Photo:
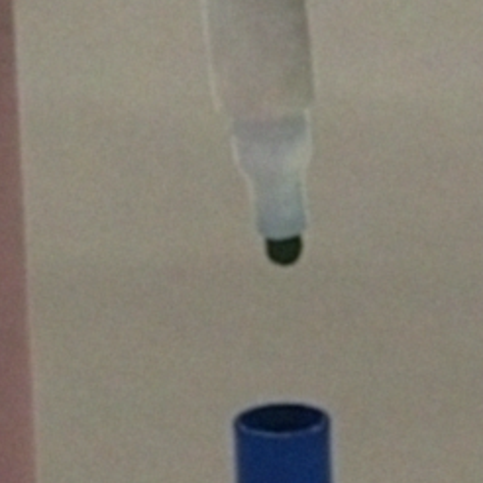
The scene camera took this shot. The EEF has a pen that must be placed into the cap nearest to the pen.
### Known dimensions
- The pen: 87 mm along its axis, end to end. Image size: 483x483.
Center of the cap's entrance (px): [281, 418]
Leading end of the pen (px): [286, 265]
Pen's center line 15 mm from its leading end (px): [266, 109]
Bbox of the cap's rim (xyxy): [240, 403, 322, 433]
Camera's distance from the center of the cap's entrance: 66.2 cm
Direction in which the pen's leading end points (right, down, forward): [0.12, 0.91, 0.41]
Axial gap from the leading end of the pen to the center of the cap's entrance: 14 mm
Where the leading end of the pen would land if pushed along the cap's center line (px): [291, 407]
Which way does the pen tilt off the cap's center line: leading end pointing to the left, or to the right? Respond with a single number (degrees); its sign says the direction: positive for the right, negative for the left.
4
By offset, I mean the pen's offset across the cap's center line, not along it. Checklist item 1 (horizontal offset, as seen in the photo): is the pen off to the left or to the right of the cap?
Right
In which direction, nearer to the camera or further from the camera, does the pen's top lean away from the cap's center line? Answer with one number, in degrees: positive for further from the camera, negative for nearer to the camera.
-2
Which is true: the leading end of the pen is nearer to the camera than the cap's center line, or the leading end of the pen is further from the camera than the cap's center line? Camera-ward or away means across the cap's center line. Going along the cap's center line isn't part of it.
Further
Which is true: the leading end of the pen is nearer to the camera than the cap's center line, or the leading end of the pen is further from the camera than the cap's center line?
Further
